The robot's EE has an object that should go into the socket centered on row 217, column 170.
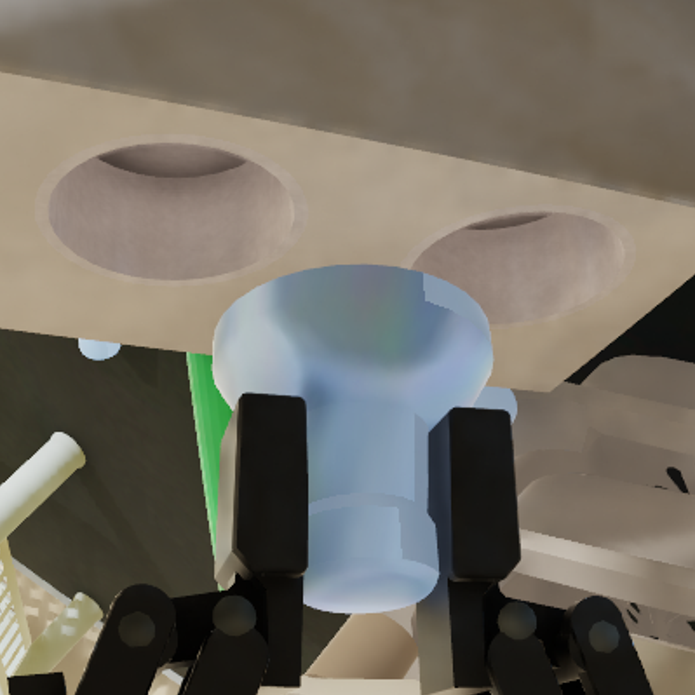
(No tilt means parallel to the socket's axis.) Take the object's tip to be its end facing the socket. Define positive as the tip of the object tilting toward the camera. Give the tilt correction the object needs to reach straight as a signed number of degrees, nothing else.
5
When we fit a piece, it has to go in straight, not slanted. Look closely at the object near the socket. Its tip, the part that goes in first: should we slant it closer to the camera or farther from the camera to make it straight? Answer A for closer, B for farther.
A
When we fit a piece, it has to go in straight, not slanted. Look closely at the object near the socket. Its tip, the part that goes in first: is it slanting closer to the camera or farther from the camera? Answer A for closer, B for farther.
B
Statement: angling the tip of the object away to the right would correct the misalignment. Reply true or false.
false
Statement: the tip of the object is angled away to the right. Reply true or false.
true
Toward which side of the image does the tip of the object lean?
Right
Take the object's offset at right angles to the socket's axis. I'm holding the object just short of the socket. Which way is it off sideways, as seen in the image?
Right.
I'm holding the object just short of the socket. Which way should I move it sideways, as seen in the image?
Left.
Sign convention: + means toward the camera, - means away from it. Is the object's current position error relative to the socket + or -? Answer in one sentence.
The error is +.
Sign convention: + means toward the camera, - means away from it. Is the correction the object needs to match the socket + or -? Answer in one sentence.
The correction is -.
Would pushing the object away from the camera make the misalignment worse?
No
